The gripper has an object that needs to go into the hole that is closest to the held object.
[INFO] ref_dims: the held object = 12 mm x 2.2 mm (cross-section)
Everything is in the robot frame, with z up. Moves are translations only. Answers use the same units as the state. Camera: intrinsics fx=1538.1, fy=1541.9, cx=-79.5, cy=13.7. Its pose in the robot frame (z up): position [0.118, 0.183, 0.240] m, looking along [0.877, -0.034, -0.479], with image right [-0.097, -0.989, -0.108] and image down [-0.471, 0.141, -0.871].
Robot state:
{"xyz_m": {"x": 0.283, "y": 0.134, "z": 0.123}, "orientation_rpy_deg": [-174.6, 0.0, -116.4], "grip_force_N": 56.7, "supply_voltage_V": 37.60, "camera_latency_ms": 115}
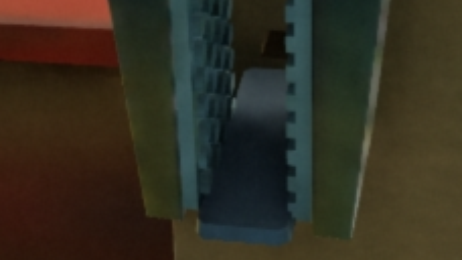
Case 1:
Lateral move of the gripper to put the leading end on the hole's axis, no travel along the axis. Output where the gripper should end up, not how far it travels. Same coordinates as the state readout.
{"x": 0.282, "y": 0.132, "z": 0.125}

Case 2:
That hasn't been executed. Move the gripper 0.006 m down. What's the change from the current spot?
{"x": 0.000, "y": 0.000, "z": -0.006}
